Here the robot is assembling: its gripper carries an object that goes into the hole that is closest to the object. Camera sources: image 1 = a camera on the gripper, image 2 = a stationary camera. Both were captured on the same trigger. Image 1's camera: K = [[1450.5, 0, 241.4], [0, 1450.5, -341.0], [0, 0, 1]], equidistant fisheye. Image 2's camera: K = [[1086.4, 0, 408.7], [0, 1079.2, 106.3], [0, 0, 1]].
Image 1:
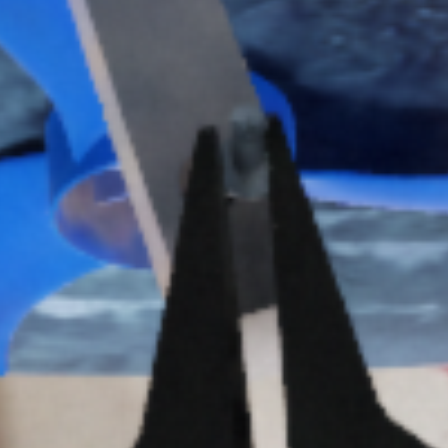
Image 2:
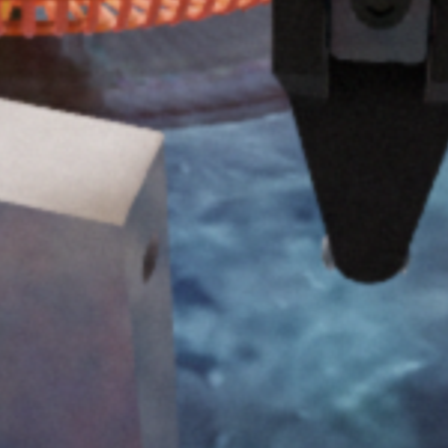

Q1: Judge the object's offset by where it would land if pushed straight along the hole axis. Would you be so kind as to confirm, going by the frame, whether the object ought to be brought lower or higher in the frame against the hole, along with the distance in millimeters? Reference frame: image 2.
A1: Lower, 6.2 mm
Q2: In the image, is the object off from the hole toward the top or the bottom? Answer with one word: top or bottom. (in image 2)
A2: top
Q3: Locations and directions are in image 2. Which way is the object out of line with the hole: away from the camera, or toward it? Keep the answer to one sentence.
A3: It is out of line toward the camera.
